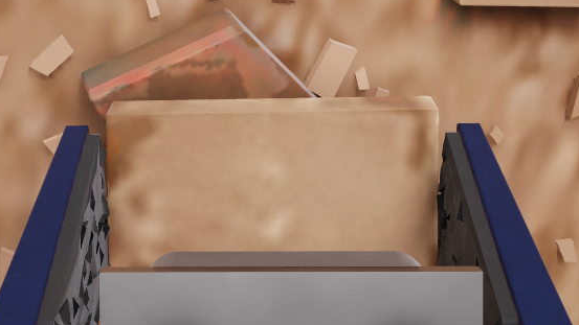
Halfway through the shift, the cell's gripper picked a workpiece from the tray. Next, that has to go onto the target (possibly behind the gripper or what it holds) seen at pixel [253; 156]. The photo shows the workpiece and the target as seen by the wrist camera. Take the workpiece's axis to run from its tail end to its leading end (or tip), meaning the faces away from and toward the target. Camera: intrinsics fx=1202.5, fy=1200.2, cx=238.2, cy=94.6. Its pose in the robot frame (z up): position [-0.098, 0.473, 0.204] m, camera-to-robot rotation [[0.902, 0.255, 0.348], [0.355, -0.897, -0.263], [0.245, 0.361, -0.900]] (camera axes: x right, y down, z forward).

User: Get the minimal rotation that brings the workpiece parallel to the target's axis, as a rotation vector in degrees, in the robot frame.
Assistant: [1, 17, 0]
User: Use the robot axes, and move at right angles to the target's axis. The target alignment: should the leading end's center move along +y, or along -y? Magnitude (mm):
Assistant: +y, 0.8 mm
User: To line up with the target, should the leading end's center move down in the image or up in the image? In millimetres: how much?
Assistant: up, 0.6 mm
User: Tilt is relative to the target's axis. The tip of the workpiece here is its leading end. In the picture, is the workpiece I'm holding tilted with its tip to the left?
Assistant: No
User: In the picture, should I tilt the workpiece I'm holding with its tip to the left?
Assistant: Yes
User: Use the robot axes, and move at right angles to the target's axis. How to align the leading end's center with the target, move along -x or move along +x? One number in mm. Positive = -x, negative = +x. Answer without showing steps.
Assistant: -0.4
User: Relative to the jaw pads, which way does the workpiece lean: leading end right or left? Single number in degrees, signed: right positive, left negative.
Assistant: -0.1
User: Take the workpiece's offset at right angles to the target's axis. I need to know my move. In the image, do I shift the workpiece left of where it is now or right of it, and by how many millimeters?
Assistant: Right of it, 0.7 mm
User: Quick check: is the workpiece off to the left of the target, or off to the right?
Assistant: It's off to the left.
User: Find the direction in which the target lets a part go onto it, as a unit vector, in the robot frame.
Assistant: [0.00, 0.00, -1.00]
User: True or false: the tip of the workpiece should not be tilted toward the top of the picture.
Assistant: False
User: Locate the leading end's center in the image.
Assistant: (271, 193)
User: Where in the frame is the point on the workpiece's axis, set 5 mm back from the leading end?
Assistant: (272, 203)
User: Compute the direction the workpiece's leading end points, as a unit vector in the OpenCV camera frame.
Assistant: [0.01, -0.25, 0.97]
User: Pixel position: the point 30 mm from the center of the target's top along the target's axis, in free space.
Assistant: (302, 233)
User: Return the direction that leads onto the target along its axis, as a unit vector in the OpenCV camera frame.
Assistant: [-0.25, -0.36, 0.90]
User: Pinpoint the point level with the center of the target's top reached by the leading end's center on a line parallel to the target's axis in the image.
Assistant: (250, 159)
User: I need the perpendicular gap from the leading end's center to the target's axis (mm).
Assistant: 0.9 mm
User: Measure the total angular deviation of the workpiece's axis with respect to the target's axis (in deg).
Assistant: 16.6°
